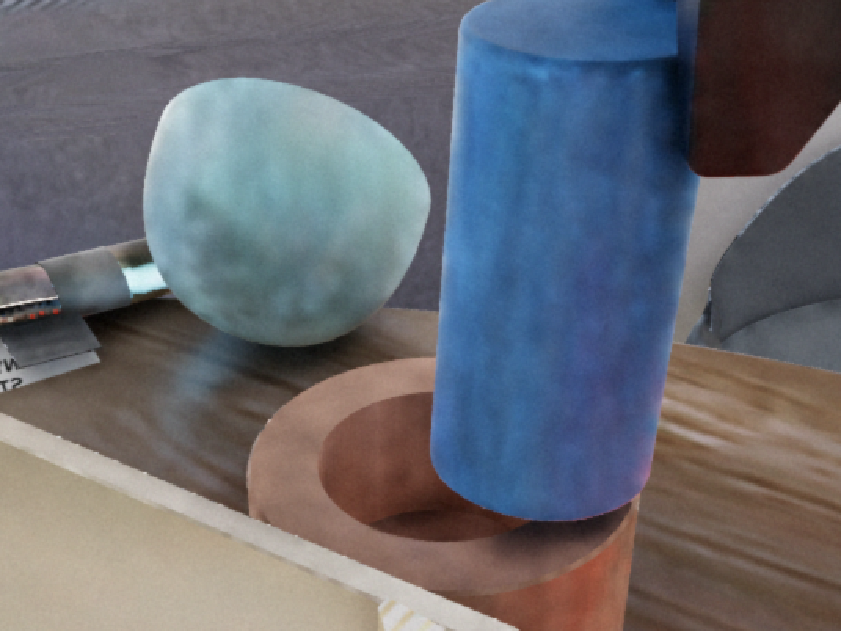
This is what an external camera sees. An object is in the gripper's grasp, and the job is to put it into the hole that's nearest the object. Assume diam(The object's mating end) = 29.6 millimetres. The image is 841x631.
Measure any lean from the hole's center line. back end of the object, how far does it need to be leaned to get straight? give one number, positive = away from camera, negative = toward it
-4.1°

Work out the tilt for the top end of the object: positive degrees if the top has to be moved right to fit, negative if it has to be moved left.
-2.0°

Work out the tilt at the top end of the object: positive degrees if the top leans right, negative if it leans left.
+2.0°

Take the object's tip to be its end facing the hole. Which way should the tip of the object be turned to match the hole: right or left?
Right

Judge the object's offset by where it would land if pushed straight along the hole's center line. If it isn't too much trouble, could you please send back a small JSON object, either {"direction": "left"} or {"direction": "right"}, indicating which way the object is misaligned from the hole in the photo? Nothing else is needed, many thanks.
{"direction": "right"}

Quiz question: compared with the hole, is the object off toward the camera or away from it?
Toward it

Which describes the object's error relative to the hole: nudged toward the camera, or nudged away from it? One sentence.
It's nudged toward the camera.
